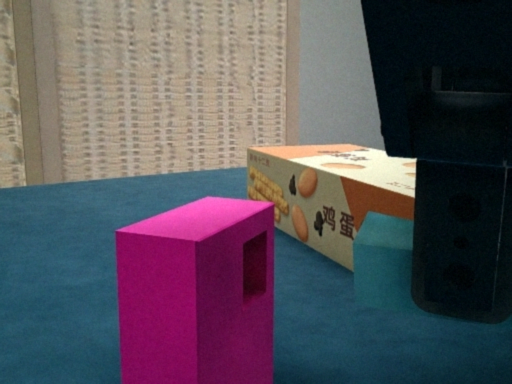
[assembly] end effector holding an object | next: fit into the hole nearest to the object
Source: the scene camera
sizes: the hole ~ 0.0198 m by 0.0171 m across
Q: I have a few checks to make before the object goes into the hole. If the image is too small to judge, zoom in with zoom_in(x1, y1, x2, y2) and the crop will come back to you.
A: zoom_in(150, 84, 450, 384)
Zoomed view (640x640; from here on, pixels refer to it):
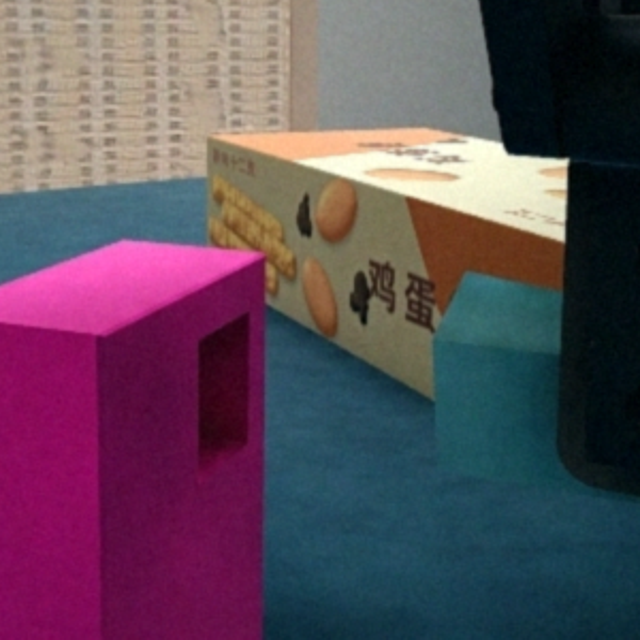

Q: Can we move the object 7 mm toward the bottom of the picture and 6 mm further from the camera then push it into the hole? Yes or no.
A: No. Roll the object 18° clockwise, as seen from its rear end. Then make that move, and push it straight in.

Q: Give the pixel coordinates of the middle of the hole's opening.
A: [224, 394]

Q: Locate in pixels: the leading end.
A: [452, 369]

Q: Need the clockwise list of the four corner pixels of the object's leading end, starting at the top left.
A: [466, 270], [469, 395], [437, 471], [432, 339]

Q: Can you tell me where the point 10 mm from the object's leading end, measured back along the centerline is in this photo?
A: [533, 380]

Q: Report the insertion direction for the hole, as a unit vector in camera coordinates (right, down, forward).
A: [-0.92, -0.08, 0.39]

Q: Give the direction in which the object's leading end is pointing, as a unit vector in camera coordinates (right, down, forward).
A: [-0.91, -0.09, 0.40]

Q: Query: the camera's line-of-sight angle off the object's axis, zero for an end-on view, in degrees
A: 77°

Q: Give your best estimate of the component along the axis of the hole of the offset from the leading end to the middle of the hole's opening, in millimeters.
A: 32 mm

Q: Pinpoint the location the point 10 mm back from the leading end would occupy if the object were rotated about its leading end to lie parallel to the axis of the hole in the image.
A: [534, 379]

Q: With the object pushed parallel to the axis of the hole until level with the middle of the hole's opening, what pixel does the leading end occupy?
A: [212, 340]

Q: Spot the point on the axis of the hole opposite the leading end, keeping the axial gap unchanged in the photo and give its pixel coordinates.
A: [457, 427]
